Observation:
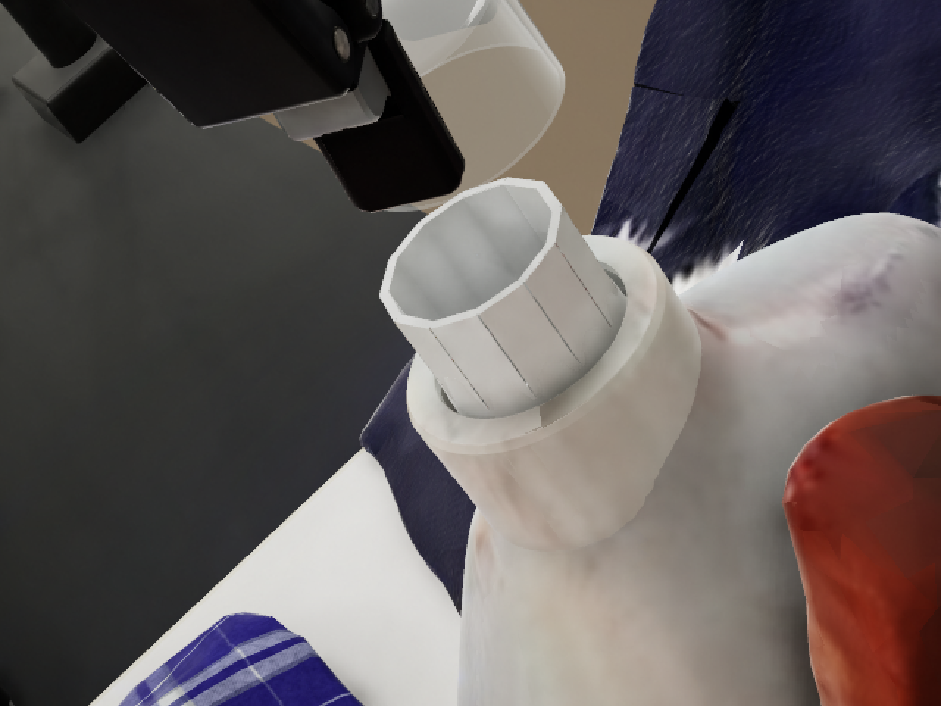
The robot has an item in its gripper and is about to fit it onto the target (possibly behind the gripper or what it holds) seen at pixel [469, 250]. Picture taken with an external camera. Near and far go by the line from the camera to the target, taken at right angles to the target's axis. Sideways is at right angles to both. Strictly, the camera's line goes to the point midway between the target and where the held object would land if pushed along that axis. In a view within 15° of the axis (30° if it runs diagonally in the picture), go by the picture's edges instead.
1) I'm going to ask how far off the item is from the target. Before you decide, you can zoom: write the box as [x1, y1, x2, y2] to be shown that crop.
[210, 0, 690, 480]
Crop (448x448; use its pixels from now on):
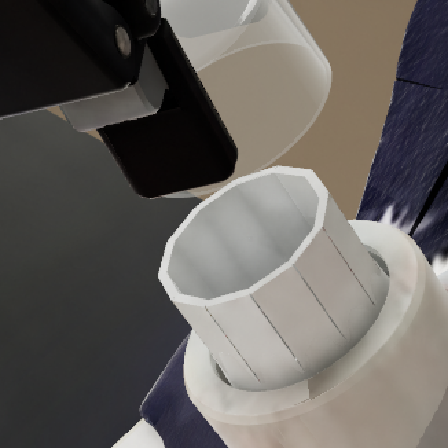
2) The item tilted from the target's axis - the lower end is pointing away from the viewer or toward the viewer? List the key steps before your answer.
Lower end at (229, 117)
20 mm back along its center line: (183, 44)
If it were straight, that would be at (180, 44)
The difference has a component of 2.0 px toward the viewer
At about 2.37 px/mm, that's 2.0 / 2.37 = 0.8 mm
Its back end leans asin(0.8 / 20) = 2° that way, so its lower end points away from the viewer
So: Away
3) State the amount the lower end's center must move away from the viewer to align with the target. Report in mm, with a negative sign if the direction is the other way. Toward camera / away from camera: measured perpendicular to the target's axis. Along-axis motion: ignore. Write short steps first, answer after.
Lower end at (229, 117), target at (242, 233)
Gap along the axis ≈ 19.4 mm
Pushed straight on, it lands at (274, 184)
Its miss has a component of 22.4 px away from the viewer
Scale that way ≈ 2.61 px/mm
Offset = 22.4 / 2.61 = 8.6 mm
So: -8.6
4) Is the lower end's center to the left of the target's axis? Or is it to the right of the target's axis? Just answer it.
Right
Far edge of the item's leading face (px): (195, 69)
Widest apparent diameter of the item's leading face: 226 px
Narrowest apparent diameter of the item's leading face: 120 px
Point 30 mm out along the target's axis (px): (168, 129)
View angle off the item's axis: 58 degrees
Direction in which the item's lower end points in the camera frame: [0.45, 0.65, 0.61]
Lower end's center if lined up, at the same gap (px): (195, 167)
